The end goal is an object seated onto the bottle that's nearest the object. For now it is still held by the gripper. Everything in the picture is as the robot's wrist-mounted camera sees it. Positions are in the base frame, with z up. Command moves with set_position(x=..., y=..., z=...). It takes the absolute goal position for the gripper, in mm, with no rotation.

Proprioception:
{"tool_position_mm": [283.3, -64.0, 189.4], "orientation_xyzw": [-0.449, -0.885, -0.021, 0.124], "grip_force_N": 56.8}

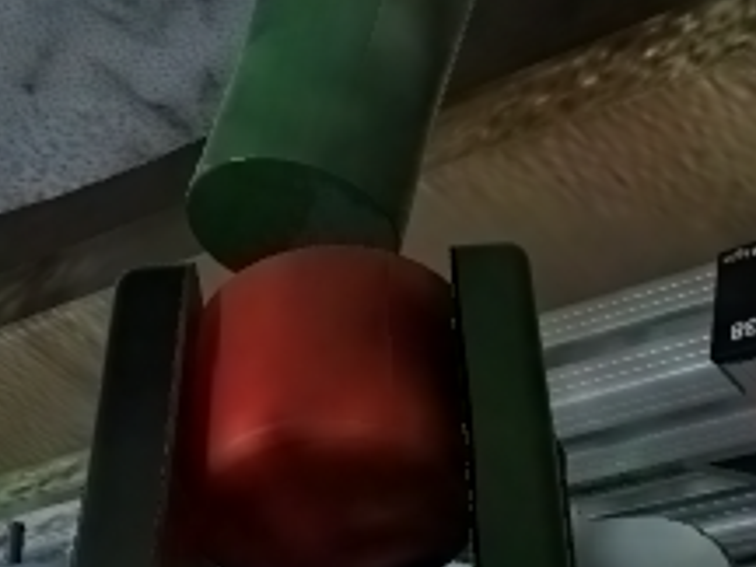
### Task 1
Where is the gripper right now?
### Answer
[283.3, -64.0, 189.4]
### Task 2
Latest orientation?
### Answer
[-0.449, -0.885, -0.021, 0.124]
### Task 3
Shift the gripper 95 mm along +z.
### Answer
set_position(x=283.3, y=-64.0, z=284.4)
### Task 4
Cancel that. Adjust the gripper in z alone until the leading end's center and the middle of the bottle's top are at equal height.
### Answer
set_position(x=283.3, y=-64.0, z=178.3)
